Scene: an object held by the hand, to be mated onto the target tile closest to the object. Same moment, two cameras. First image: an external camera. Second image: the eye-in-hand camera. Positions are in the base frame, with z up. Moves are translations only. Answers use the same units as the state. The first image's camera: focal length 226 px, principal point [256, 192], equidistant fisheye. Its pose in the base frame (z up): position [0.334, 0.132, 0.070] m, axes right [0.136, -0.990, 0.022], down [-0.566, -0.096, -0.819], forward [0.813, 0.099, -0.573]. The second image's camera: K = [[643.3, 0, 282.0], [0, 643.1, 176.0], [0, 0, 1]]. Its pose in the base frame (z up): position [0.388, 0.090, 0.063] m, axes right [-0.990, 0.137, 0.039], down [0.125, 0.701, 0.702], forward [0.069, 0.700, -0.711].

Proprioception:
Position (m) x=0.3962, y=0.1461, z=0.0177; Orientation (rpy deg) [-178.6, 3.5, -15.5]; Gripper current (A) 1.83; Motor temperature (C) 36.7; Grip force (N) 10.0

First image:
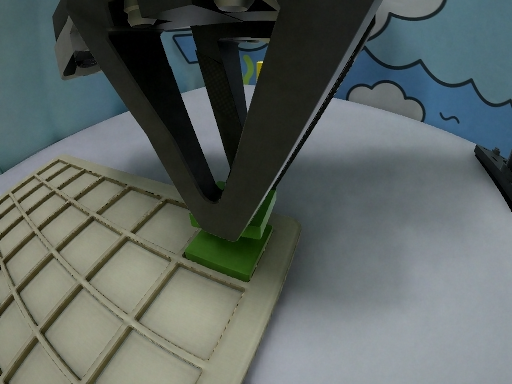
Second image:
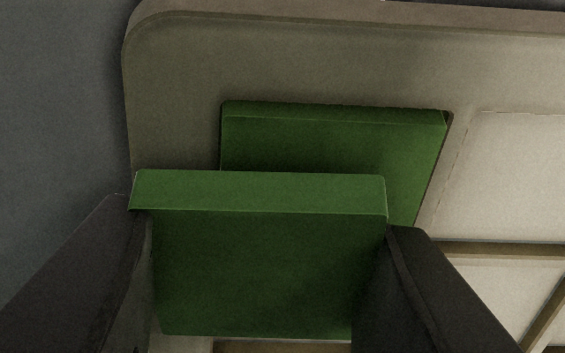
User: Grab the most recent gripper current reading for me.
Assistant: 1.83 A

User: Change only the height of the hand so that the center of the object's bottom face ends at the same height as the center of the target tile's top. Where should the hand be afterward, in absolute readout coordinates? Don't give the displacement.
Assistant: x=0.3962, y=0.1461, z=0.0110
